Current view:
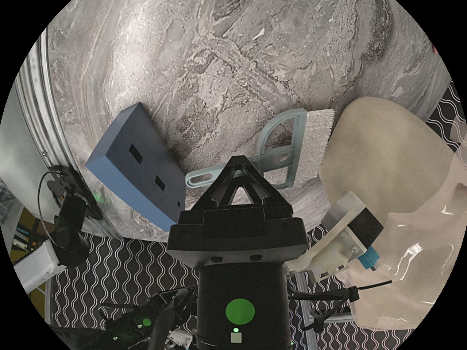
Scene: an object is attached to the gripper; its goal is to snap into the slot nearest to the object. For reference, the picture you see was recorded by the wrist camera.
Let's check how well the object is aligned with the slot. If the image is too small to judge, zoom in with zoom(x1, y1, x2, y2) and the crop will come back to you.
zoom(130, 120, 230, 220)
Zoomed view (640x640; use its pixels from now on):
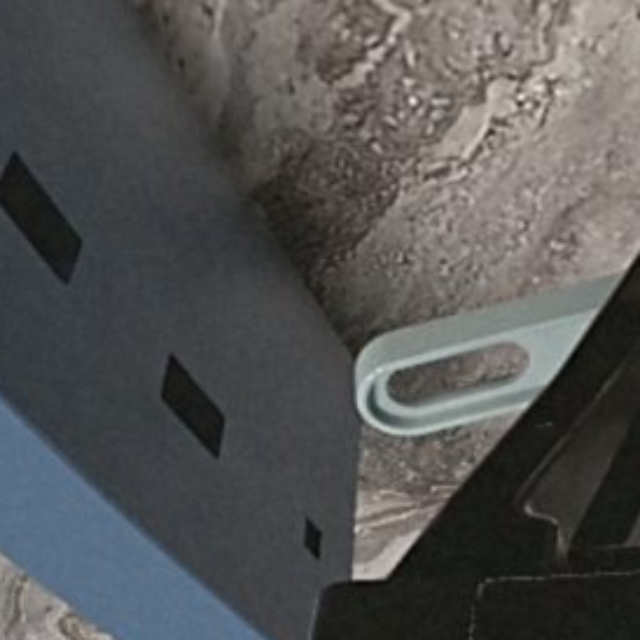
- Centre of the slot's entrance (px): (194, 407)
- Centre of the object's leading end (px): (358, 396)
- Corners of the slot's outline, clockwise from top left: (170, 350), (225, 417), (218, 462), (159, 397)
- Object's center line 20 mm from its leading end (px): (480, 365)
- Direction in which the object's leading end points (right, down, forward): [-0.97, 0.24, -0.06]
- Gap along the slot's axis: 31.8 mm
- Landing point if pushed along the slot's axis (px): (189, 434)
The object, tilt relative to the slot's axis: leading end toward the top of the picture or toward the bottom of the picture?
Down
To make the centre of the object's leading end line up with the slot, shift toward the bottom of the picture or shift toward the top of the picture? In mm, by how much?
4.2 mm up
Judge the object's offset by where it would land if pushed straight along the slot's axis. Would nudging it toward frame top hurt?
No
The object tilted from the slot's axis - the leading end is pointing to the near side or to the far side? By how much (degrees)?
7.9 degrees to the near side
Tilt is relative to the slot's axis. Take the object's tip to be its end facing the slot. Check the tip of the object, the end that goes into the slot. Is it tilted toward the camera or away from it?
Toward the camera
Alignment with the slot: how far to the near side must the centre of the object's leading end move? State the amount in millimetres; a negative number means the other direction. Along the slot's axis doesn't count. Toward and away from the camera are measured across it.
-3.6
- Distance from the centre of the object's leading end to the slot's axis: 5.5 mm
